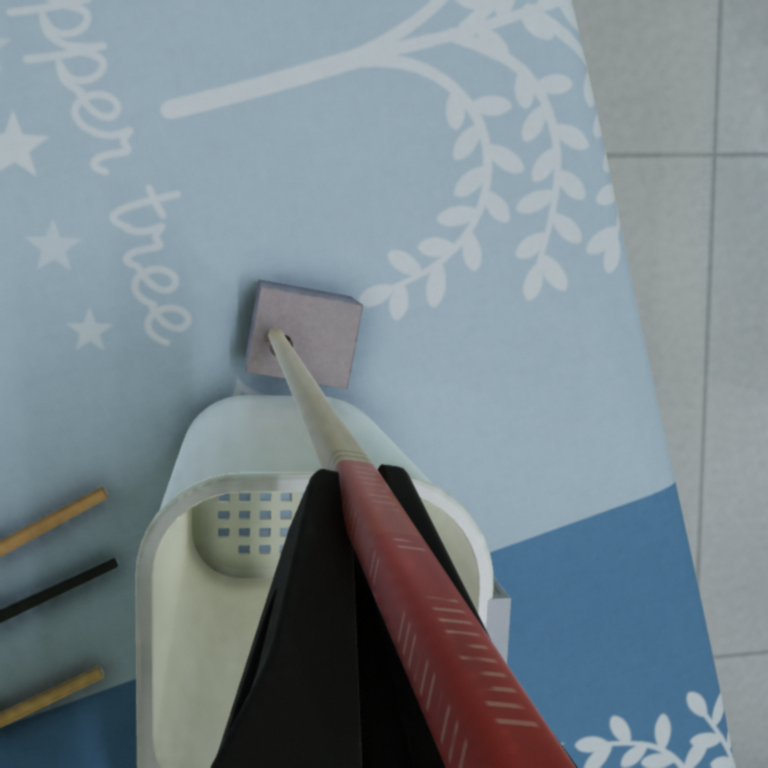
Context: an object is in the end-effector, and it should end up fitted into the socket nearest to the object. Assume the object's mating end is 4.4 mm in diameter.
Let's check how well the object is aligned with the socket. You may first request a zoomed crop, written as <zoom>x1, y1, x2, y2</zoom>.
<zoom>220, 270, 320, 370</zoom>
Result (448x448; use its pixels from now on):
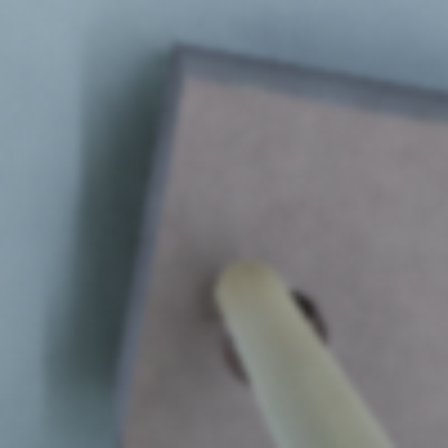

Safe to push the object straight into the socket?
Not yet. Move the object 1.6 mm right and 3.5 mm toward the bottom of the picture. Then push it straight in.
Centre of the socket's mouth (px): [273, 340]
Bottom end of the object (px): [249, 291]
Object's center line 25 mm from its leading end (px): [277, 344]
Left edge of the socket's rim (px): [220, 341]
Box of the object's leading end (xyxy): [215, 258, 282, 324]
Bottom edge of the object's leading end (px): [249, 324]

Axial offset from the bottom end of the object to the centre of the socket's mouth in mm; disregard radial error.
Unclear when looking along the axis: probably 0 to 13 mm. A side view would settle it.
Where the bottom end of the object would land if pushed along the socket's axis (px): [247, 287]
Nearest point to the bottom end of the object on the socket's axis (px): [275, 345]
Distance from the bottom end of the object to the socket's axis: 3.8 mm
